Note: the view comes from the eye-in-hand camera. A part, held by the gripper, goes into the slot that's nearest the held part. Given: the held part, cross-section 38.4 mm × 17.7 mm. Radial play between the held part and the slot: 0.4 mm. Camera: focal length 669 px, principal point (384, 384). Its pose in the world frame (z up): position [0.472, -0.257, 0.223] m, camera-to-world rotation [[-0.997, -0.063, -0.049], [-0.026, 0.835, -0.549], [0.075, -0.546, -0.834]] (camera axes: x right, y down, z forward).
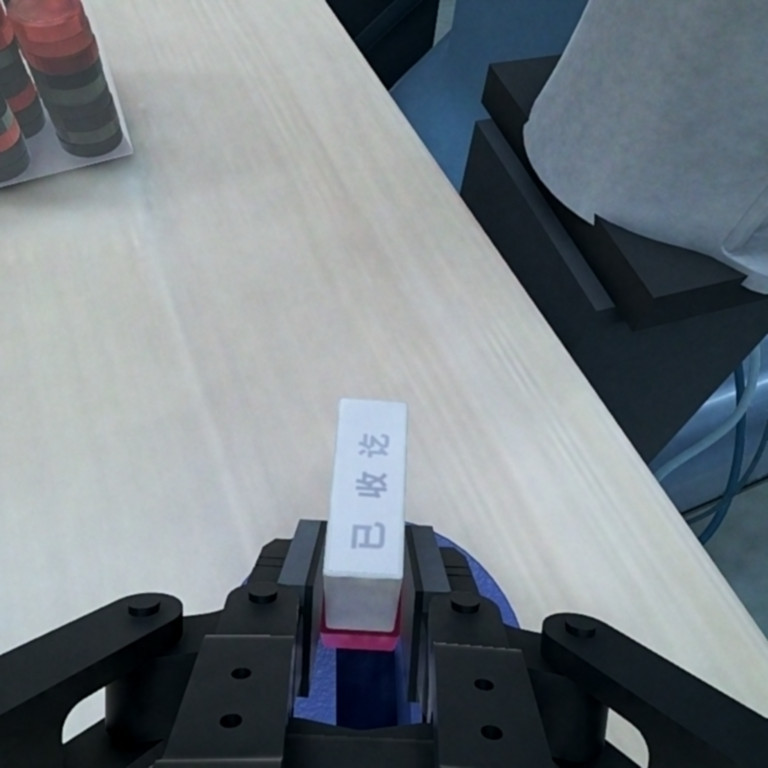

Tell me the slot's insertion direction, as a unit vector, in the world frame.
[0.00, 0.00, -1.00]
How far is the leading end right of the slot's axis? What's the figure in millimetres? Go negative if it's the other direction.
-3.2
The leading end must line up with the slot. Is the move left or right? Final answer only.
Right
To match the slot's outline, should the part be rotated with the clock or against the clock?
against
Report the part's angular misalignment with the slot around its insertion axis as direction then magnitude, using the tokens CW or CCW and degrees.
CW 4.5
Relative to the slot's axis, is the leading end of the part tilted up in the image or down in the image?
Up
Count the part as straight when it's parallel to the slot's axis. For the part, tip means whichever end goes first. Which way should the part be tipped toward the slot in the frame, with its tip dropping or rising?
dropping
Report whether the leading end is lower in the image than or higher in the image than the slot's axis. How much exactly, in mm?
Higher, 22.1 mm
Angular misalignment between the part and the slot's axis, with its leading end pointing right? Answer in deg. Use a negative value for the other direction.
1.9
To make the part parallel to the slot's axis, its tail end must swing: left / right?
Right
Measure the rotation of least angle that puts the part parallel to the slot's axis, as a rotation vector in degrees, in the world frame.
[4, -2, 0]
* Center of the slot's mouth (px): (372, 669)
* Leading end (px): (363, 570)
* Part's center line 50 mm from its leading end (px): (367, 509)
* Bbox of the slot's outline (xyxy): [335, 591, 413, 758]
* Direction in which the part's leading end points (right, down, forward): [-0.04, 0.48, 0.87]
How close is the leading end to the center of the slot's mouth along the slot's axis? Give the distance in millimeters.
Hard to tell when looking along the axis: about 6 to 26 mm. A side view would help.
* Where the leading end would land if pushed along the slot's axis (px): (361, 582)
